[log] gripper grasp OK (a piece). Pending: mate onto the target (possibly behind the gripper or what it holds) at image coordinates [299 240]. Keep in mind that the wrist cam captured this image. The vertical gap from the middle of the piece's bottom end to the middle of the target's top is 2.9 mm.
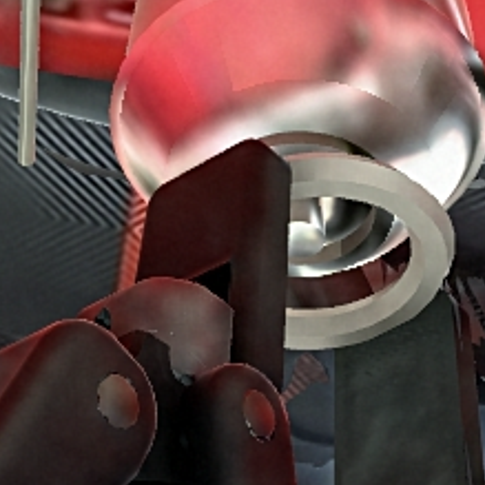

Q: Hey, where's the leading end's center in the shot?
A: x=313, y=244
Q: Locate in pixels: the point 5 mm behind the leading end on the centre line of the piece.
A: x=316, y=269
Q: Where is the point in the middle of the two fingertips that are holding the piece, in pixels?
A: x=317, y=242
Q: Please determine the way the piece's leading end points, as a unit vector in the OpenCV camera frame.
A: [0.00, -0.69, 0.72]
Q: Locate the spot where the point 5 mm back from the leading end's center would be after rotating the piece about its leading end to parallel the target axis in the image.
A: x=314, y=268
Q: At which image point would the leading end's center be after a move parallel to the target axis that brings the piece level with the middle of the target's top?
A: x=313, y=230
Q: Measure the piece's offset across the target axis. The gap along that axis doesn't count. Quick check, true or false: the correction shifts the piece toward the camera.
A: False
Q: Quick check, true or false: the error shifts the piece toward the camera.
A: True
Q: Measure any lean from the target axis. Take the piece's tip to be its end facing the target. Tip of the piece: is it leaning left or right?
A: Left.
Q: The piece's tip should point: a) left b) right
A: b
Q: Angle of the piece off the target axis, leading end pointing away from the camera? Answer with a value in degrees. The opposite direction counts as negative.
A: -1.6
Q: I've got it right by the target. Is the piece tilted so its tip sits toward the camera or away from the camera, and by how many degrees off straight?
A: Tip toward the camera, 1.6°
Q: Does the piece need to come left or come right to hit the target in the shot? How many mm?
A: Left, 2 mm
